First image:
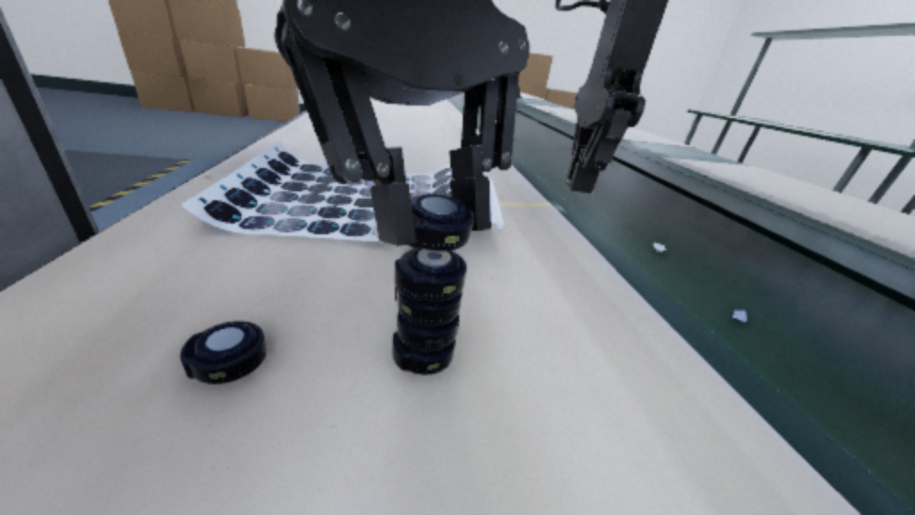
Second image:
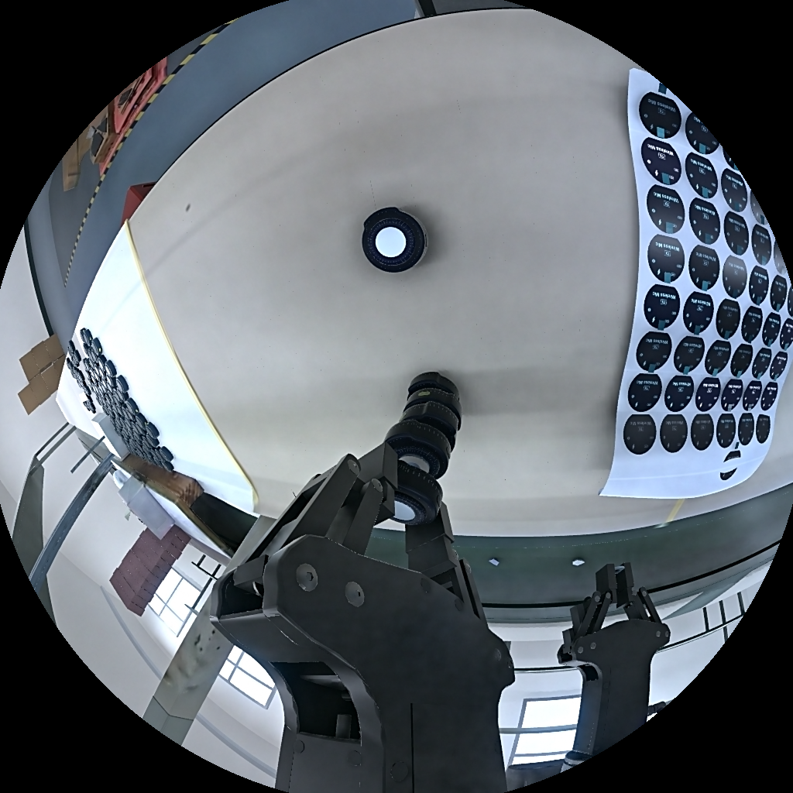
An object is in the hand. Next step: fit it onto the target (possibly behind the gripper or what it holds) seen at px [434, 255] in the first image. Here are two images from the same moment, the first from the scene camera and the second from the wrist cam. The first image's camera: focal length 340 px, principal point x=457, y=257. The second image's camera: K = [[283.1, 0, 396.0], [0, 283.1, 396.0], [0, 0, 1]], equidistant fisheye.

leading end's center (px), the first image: x=432, y=231
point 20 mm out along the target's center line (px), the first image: x=438, y=211
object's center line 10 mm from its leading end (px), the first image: x=435, y=210
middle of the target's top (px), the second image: x=412, y=468
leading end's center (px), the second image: x=406, y=484
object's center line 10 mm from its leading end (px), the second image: x=398, y=504
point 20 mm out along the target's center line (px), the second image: x=400, y=505
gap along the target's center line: 0.0107 m
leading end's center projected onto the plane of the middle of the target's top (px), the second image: x=412, y=465
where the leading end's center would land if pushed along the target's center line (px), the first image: x=430, y=254
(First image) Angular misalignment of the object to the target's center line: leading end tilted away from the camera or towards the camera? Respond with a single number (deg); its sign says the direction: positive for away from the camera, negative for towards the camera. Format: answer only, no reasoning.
+5
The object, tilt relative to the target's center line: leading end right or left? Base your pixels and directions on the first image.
left
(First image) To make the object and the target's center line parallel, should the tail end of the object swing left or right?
left
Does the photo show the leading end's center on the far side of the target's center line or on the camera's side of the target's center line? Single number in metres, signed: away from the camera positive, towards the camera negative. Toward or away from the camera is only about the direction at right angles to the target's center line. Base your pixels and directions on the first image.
+0.0002
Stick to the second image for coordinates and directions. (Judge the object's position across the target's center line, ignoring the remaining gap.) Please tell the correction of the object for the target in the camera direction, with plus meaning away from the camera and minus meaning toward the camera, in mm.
+1.7 mm
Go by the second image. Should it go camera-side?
No.
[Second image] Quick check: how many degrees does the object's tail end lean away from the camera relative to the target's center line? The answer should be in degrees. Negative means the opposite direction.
+4
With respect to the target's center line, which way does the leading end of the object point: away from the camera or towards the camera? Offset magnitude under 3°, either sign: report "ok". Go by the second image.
towards
